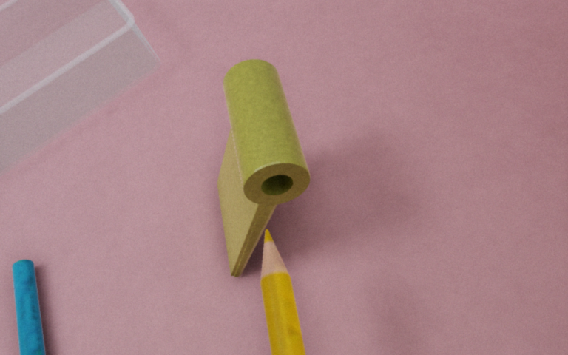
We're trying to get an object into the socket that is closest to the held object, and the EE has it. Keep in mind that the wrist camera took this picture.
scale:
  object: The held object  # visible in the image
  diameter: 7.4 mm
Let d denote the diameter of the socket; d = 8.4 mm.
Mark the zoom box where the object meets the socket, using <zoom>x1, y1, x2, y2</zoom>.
<zoom>150, 125, 380, 355</zoom>
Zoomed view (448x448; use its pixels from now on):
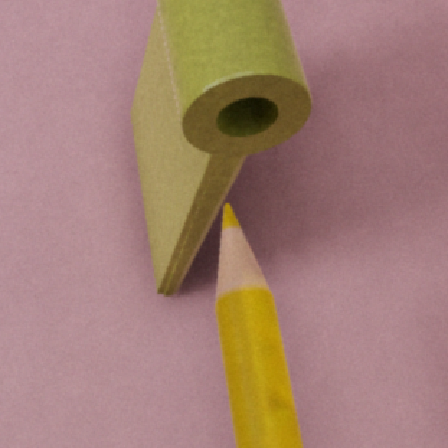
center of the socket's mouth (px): (247, 117)
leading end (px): (226, 204)
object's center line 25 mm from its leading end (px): (261, 397)
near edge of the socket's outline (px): (243, 98)
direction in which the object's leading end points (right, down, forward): [-0.18, -0.82, 0.54]
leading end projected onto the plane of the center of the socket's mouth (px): (215, 151)
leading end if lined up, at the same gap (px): (260, 171)
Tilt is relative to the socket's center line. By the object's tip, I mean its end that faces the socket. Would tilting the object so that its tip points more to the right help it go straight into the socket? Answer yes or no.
no
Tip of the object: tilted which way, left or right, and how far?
2° to the right
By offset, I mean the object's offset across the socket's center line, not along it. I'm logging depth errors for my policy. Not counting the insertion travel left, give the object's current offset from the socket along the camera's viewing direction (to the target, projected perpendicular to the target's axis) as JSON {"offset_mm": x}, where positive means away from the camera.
{"offset_mm": 5.9}
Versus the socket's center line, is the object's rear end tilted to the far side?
yes
